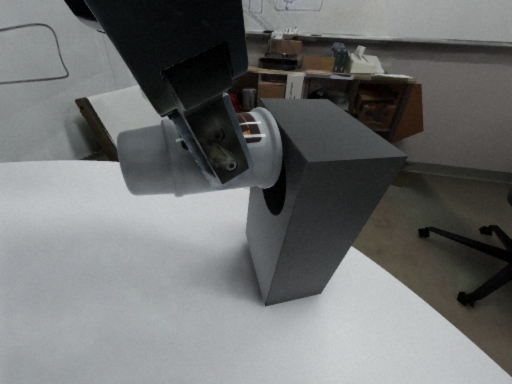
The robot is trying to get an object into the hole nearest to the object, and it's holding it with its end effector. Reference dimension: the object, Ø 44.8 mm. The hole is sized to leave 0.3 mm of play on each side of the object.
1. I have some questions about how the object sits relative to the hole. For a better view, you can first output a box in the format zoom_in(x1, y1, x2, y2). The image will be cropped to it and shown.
zoom_in(80, 10, 320, 250)
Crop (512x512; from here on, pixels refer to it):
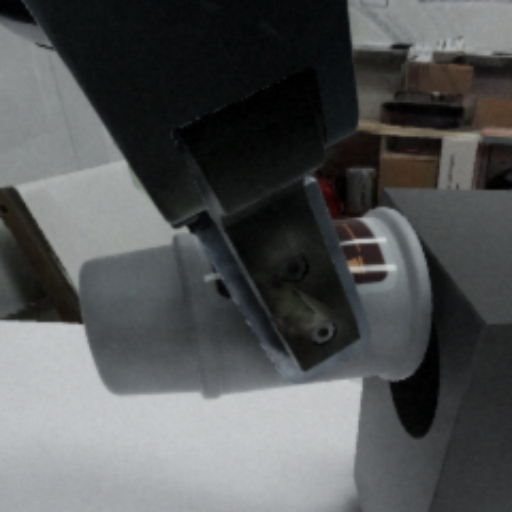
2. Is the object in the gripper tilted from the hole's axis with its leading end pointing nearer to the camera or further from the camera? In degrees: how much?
further, 8°
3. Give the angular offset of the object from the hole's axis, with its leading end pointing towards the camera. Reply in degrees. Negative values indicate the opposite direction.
-8
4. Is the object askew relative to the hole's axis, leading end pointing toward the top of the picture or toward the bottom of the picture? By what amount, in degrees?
up, 5°
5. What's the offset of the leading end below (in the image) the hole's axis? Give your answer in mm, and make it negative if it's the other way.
-17.0
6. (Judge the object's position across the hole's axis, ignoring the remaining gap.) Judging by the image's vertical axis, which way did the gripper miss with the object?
Up
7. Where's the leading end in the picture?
x=391, y=296
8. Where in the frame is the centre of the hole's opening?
x=408, y=358
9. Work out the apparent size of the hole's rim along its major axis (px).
164 px
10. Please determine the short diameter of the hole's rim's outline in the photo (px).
53 px
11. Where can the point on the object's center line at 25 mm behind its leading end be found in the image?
x=301, y=308
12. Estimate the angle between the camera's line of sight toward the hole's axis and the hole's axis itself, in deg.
71°
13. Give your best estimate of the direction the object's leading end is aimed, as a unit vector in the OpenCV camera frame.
[0.91, -0.19, 0.37]
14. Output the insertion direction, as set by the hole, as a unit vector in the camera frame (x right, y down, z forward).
[0.97, -0.09, 0.25]
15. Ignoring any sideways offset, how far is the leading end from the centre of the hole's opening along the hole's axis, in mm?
4.8 mm
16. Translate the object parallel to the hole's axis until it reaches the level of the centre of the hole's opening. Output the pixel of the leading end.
x=408, y=296
